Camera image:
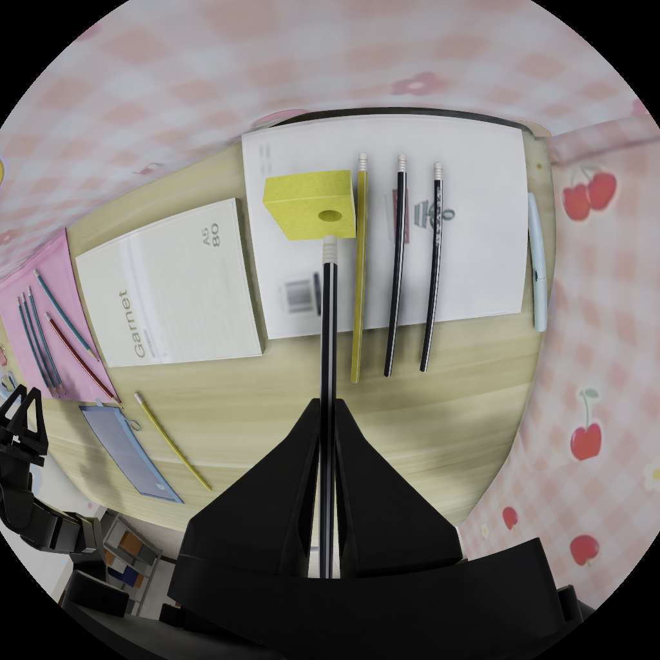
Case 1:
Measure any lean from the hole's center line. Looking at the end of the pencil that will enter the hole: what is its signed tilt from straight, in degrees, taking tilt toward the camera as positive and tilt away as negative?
-4°
